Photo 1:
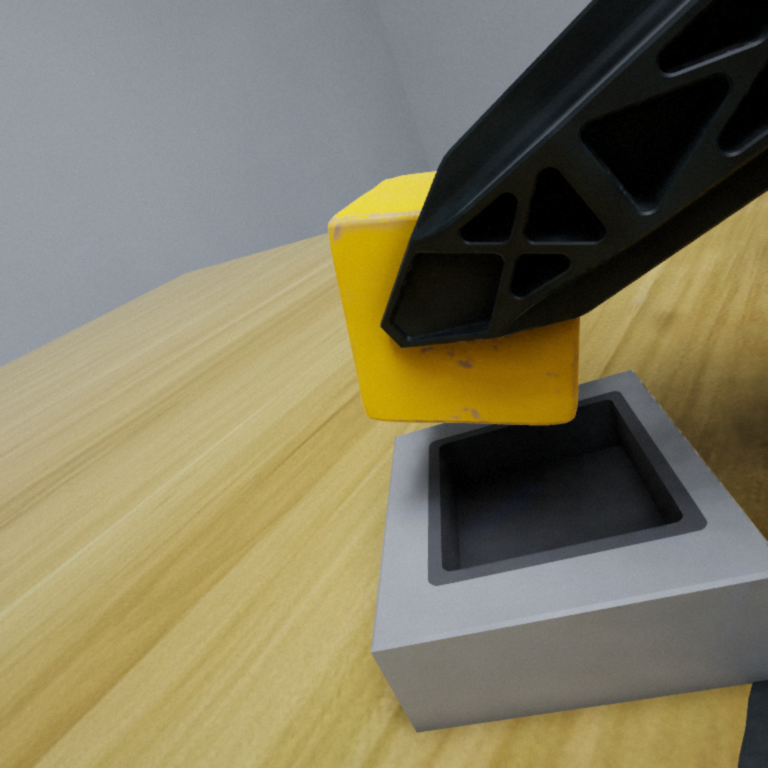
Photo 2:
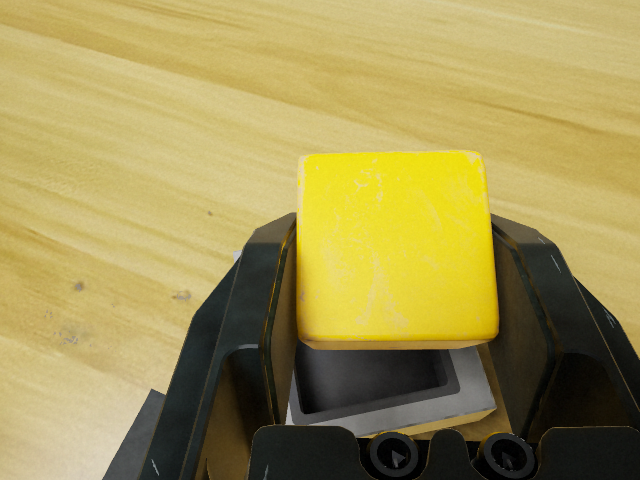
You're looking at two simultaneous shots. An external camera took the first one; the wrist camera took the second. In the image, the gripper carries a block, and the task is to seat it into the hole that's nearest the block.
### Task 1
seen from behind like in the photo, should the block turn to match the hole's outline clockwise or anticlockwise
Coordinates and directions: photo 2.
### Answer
anticlockwise

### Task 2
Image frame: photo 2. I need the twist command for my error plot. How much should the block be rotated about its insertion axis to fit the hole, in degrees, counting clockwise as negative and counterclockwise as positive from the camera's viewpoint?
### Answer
11°

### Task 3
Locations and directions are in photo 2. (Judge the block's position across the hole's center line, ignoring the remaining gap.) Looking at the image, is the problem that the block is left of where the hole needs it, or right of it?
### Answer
It's right of it.

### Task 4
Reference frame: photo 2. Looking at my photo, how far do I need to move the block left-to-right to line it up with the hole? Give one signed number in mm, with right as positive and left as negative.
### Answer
-6 mm

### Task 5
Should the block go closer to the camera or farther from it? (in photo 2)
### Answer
Closer

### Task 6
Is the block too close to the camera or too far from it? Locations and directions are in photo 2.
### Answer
Too far

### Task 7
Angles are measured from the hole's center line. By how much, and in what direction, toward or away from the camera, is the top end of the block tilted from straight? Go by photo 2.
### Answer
13° toward the camera

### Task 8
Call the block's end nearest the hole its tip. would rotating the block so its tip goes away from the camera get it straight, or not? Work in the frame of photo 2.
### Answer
no

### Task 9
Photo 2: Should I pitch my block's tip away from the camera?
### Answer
No.
